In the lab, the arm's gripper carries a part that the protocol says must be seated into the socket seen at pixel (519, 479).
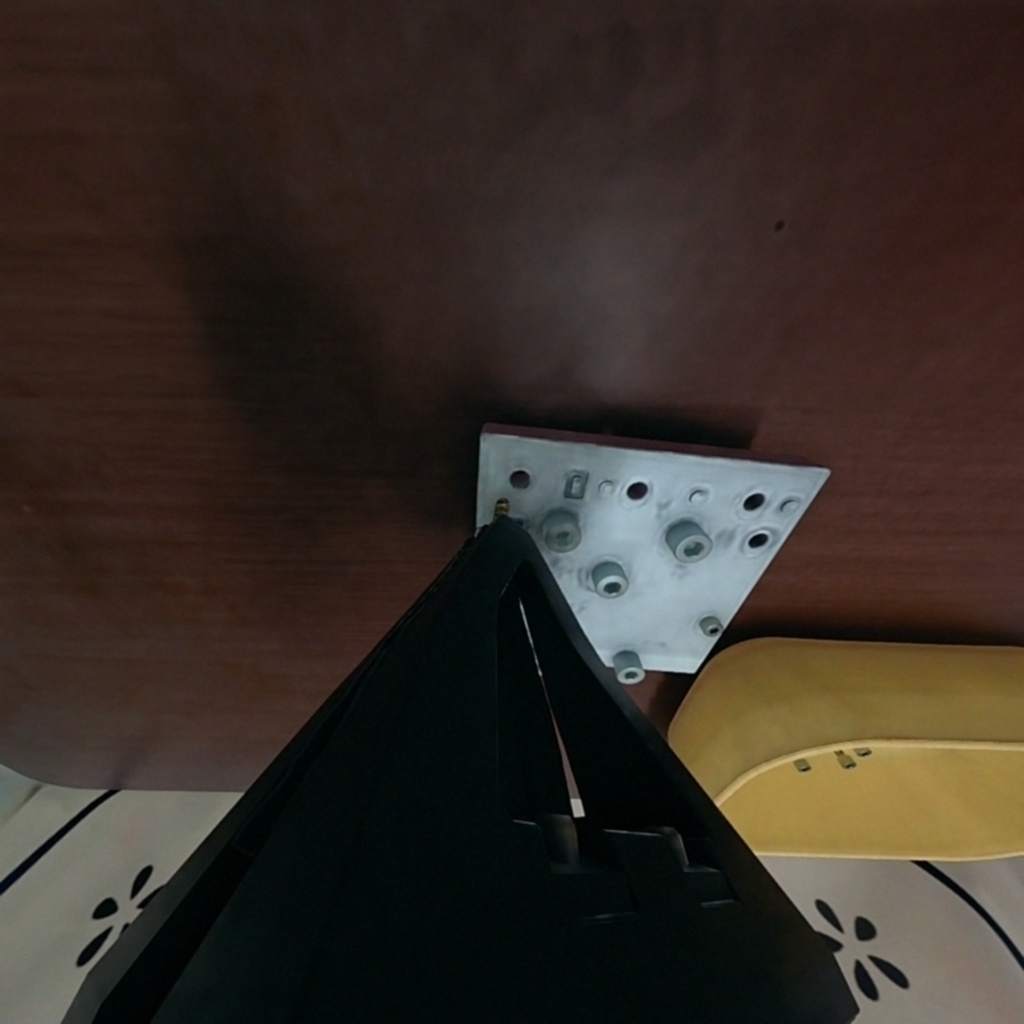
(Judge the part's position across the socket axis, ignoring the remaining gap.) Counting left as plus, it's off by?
5.3 mm
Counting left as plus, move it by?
-5.3 mm
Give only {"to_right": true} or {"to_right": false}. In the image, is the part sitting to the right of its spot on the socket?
{"to_right": false}
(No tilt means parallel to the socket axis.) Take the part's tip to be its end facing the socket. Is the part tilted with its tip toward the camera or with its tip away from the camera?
It's tilted 5° with its tip toward the camera.
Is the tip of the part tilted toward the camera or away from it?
toward
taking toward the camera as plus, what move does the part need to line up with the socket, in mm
+8.0 mm
